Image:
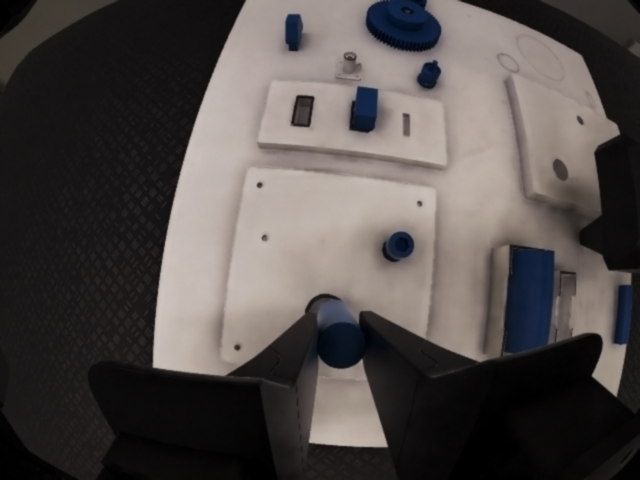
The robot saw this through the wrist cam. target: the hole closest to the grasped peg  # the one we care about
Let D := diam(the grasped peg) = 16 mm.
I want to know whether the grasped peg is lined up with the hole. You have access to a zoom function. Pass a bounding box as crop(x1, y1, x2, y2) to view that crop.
crop(280, 260, 380, 360)
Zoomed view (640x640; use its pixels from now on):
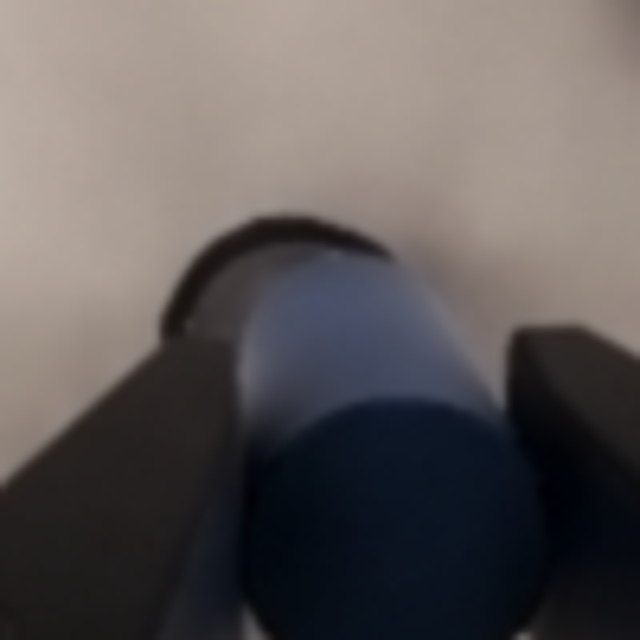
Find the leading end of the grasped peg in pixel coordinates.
(348, 355)
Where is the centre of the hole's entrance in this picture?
(295, 353)
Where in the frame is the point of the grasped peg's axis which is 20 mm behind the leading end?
(363, 418)
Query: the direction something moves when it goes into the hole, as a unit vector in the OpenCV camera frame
[0.01, 0.16, 0.99]
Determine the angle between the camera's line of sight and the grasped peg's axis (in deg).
12
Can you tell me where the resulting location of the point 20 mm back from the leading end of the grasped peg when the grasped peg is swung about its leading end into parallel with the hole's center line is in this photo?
(360, 385)
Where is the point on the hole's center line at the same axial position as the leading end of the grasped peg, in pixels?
(297, 366)
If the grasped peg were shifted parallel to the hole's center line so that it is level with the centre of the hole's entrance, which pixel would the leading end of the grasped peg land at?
(343, 343)
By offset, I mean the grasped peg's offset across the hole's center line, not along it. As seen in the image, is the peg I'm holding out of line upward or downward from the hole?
upward
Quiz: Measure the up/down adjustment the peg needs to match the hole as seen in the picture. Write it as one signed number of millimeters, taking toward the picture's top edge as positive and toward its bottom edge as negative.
-0.8 mm
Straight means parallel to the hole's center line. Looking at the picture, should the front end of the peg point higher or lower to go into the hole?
lower
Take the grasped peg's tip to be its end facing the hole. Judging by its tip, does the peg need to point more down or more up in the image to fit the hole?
down
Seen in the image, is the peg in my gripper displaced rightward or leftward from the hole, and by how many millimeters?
Rightward, 3.8 mm
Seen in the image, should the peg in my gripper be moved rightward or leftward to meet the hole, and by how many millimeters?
Leftward, 3.8 mm
